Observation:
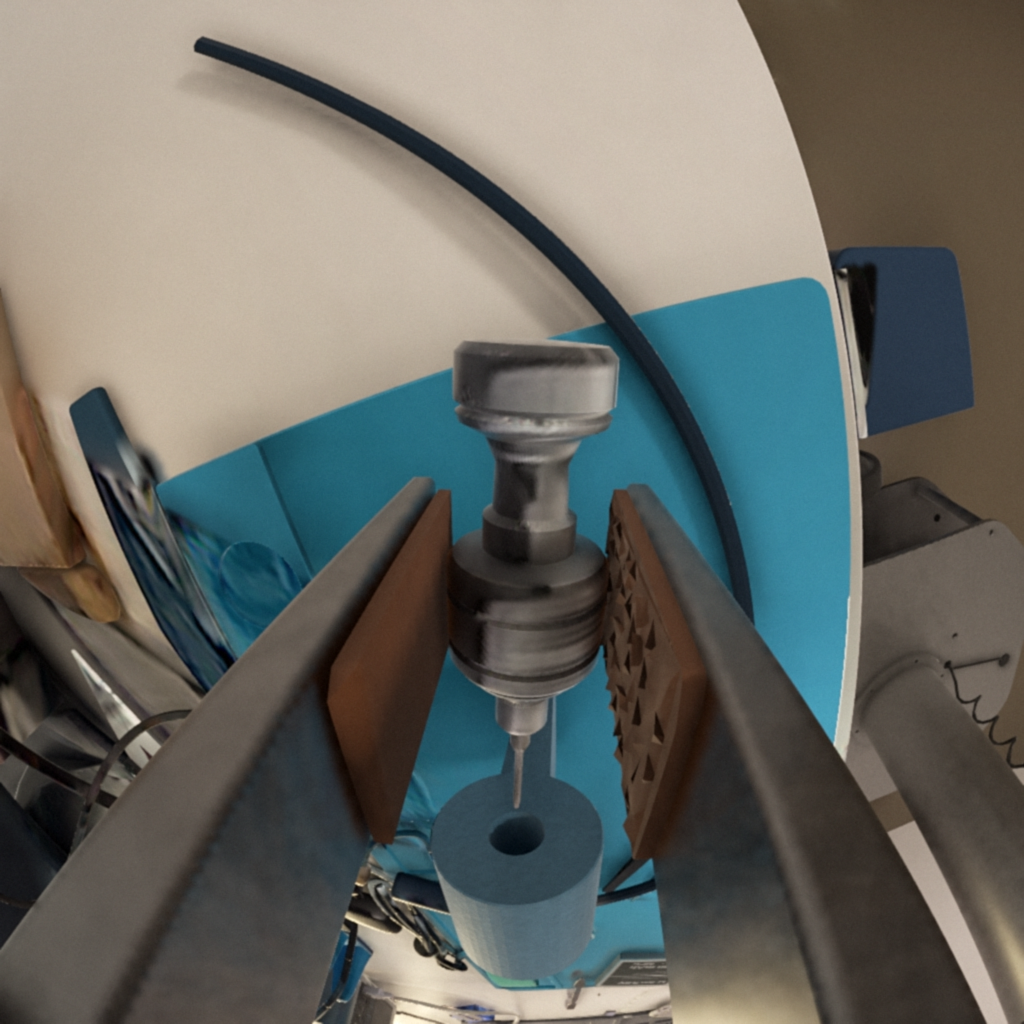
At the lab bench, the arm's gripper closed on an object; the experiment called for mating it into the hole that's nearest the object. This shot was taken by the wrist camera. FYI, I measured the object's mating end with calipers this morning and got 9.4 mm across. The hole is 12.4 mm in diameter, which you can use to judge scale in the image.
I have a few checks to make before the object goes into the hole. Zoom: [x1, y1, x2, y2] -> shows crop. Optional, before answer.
[400, 660, 610, 870]
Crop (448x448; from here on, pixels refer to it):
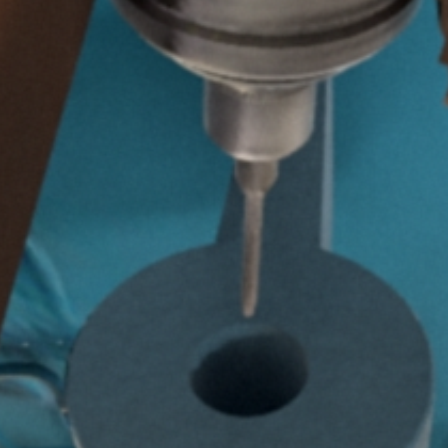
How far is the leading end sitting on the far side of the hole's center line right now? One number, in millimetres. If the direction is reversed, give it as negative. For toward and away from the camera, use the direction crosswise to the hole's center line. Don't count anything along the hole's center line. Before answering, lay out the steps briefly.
Leading end at (247, 314), hole at (248, 369)
Gap along the axis ≈ 5.1 mm
Pushed straight in, it lands at (250, 343)
Its miss has a component of 25.6 px further from the camera
Scale that way ≈ 7.5 px/mm
Offset = 25.6 / 7.5 = 3.4 mm
So: 3.4
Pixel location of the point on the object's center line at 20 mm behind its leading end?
(255, 181)
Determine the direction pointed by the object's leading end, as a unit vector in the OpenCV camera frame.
[-0.03, 0.94, 0.35]
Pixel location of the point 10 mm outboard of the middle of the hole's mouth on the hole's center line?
(243, 312)
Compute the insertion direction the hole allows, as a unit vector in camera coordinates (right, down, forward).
[0.05, 0.93, 0.35]
